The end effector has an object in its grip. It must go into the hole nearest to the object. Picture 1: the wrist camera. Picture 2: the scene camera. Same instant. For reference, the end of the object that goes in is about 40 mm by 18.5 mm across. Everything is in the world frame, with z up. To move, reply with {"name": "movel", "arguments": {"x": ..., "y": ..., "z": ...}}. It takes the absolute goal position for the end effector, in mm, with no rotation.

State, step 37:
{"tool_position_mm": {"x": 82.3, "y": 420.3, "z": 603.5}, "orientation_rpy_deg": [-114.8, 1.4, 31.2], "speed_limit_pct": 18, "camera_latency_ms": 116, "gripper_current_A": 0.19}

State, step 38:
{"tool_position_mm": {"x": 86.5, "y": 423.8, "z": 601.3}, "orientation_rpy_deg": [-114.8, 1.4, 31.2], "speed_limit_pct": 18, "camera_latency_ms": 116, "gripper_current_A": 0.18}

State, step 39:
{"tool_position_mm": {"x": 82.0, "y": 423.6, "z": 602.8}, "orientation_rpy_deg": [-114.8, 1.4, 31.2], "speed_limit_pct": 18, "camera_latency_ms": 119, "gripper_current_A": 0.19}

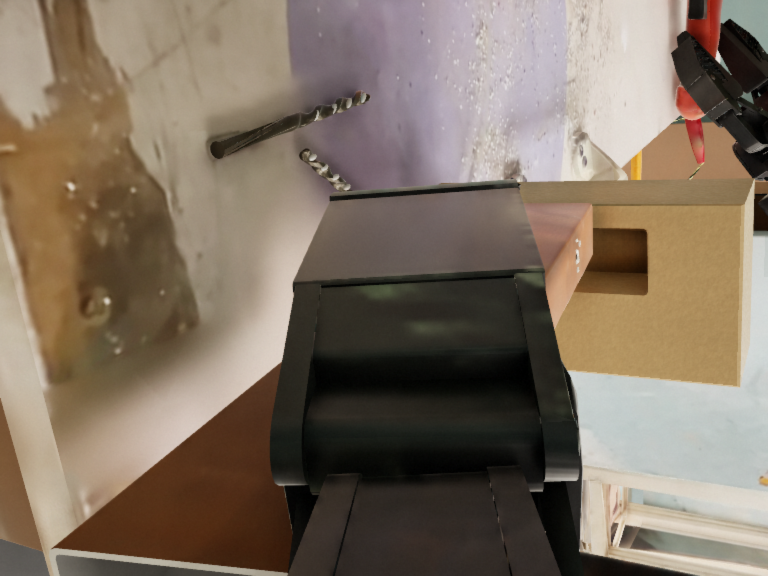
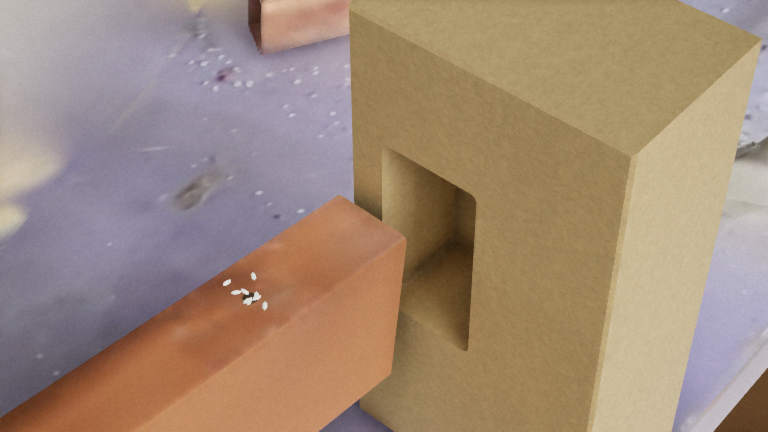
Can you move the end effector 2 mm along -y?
{"name": "movel", "arguments": {"x": 82.0, "y": 421.6, "z": 602.8}}
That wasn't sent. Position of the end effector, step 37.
{"x": 82.3, "y": 420.3, "z": 603.5}
